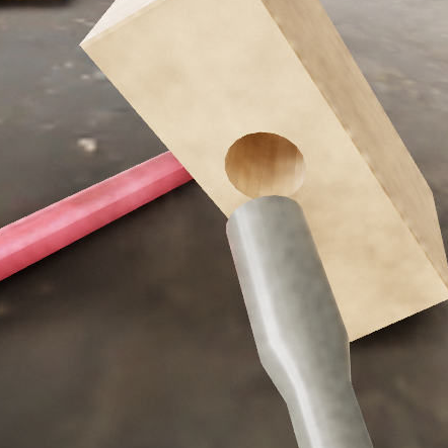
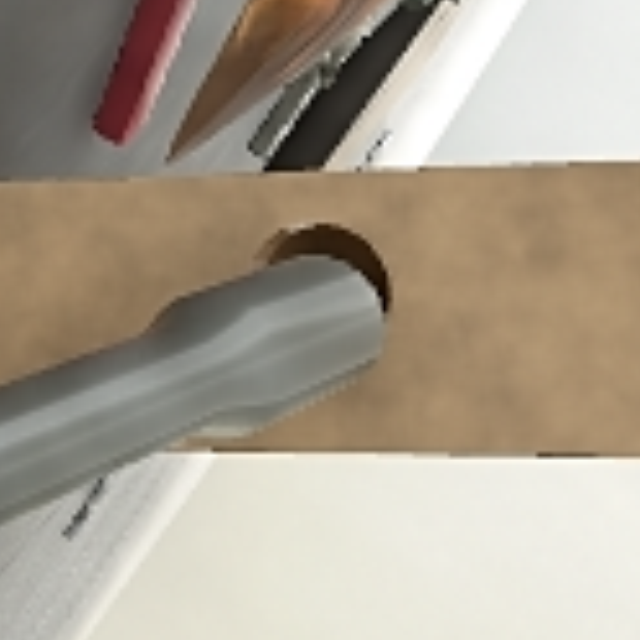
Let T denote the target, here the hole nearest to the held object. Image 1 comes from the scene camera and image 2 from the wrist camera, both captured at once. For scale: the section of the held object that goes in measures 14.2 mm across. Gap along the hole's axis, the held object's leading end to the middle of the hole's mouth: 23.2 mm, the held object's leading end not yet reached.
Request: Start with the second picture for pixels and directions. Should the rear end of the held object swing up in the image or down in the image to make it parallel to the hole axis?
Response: Up
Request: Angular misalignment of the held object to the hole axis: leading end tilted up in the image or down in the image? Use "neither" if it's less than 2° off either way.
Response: Up
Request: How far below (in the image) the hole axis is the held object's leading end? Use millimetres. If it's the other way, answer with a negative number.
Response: 3
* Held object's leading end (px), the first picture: (266, 223)
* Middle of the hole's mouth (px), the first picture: (265, 167)
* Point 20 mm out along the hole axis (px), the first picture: (257, 221)
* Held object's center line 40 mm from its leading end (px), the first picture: (326, 416)
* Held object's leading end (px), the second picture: (320, 320)
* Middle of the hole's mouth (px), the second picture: (318, 291)
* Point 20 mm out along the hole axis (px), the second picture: (312, 295)
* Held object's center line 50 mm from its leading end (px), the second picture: (107, 408)
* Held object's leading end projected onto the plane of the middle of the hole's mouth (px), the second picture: (325, 313)
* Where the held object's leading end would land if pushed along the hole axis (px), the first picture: (274, 160)
